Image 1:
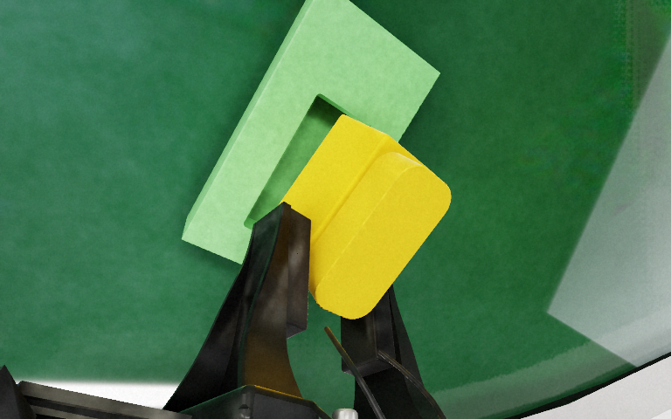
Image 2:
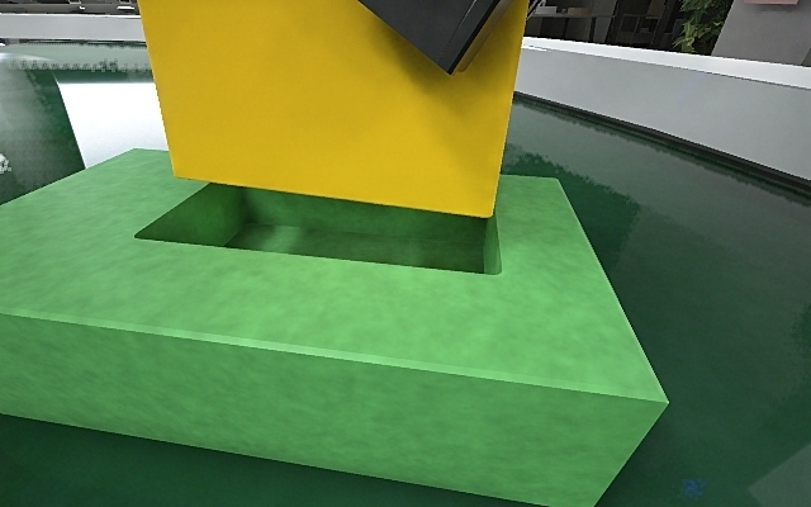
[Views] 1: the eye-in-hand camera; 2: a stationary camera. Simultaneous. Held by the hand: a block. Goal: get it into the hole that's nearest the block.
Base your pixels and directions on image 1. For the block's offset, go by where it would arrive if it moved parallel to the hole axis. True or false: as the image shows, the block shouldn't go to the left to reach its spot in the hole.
False
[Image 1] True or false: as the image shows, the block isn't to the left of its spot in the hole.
True
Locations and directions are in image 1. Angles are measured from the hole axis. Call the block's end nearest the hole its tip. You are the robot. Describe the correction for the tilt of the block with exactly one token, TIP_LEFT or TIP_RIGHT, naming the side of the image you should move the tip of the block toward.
TIP_RIGHT
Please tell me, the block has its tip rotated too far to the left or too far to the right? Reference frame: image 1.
Too far to the left.
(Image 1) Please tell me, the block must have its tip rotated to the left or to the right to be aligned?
To the right.
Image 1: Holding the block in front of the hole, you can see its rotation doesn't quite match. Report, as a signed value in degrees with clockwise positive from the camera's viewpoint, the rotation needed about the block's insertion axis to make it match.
-5 degrees
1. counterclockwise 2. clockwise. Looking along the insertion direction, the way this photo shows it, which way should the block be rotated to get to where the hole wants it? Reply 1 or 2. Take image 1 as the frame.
1
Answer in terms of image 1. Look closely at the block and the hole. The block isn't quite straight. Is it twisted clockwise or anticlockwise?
clockwise
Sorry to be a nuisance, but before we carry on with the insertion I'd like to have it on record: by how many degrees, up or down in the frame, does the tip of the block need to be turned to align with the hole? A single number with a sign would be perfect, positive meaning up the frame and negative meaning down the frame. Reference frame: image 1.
-6°
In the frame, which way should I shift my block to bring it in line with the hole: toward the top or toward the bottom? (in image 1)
top
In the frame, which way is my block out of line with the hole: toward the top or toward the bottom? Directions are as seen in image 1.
bottom
